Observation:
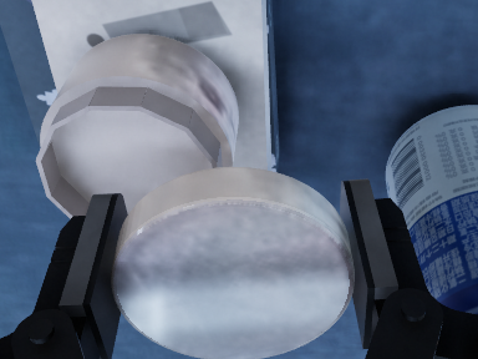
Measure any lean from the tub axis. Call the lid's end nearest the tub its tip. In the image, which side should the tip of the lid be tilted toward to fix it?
Right
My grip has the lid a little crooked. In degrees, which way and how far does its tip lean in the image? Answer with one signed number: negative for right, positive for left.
5°
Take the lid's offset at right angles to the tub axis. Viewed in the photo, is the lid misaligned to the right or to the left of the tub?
Right
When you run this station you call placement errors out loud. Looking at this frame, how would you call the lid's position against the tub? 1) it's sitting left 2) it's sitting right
2
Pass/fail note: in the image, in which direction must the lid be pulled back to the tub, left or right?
Left
